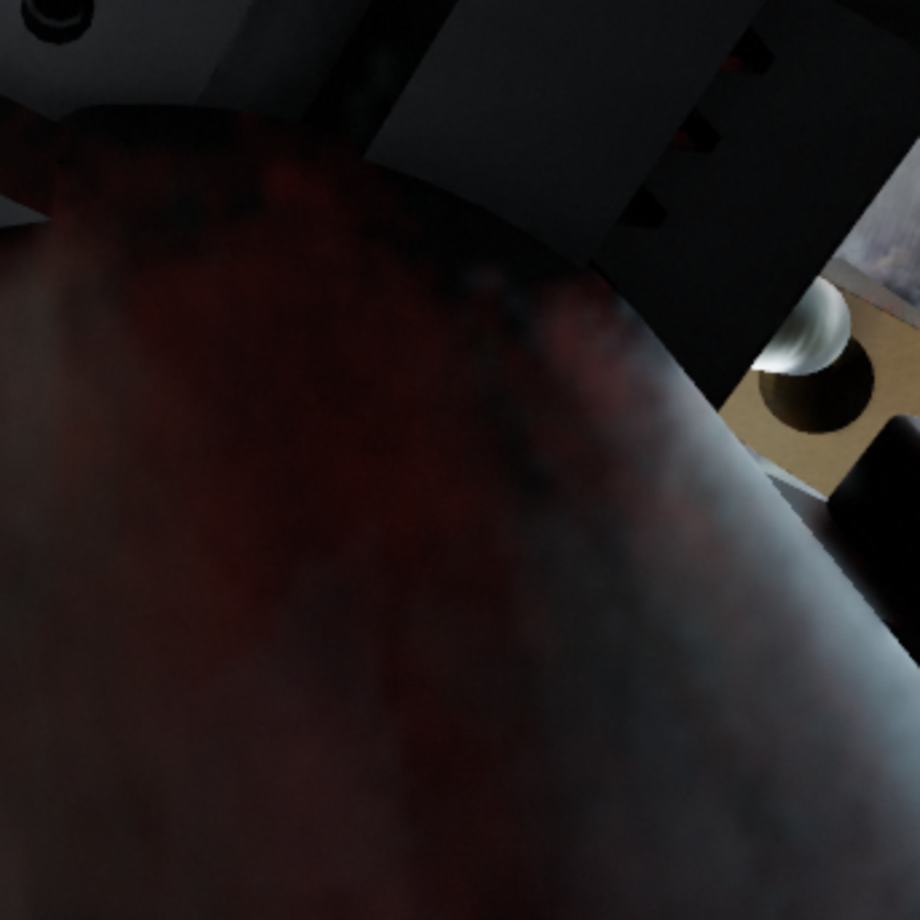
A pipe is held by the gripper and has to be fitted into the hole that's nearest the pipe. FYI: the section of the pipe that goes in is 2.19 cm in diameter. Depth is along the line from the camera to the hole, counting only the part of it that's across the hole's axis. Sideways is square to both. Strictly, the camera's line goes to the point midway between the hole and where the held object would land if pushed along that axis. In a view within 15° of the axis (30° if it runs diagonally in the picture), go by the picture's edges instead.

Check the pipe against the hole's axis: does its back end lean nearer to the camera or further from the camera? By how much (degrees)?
nearer, 5.5°
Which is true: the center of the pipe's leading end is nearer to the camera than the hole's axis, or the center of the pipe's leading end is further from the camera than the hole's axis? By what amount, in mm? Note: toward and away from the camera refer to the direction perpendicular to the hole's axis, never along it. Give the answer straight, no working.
further, 7 mm
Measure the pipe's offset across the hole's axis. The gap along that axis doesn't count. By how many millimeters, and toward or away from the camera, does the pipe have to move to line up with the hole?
7 mm toward the camera.
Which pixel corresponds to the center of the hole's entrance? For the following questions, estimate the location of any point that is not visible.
(814, 378)
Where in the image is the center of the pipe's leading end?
(795, 322)
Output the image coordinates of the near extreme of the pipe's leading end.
(847, 346)
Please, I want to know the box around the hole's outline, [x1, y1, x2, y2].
[758, 324, 873, 433]
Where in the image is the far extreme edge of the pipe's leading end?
(746, 300)
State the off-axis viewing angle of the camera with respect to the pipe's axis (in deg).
16.3°
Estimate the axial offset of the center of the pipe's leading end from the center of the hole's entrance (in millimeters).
4 mm
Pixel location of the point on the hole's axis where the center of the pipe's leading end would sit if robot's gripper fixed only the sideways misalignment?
(808, 375)
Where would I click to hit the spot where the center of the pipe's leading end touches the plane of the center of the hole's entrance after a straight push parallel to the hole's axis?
(802, 326)
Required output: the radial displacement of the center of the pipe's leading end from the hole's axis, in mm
11 mm
